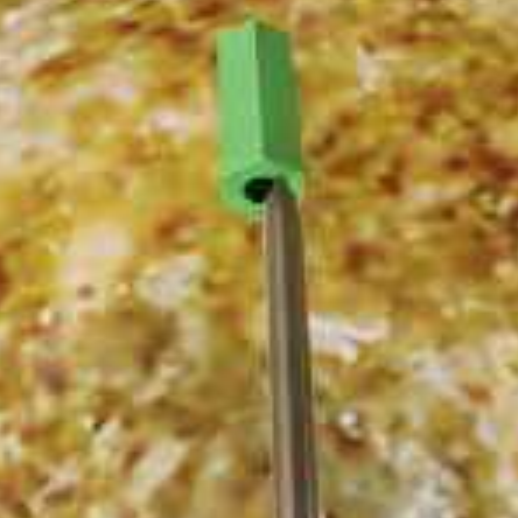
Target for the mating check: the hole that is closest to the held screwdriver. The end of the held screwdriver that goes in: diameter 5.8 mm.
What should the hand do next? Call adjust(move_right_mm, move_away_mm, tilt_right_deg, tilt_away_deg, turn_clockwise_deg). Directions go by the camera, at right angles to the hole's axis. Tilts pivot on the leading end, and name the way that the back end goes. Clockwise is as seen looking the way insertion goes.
adjust(-2.8, 4.0, 1, 1, 0)
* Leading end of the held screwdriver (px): (280, 176)
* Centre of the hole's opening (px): (263, 190)
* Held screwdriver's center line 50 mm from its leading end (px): (291, 407)
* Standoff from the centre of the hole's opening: 1.3 mm
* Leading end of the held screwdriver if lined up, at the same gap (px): (263, 195)
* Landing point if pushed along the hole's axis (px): (280, 172)
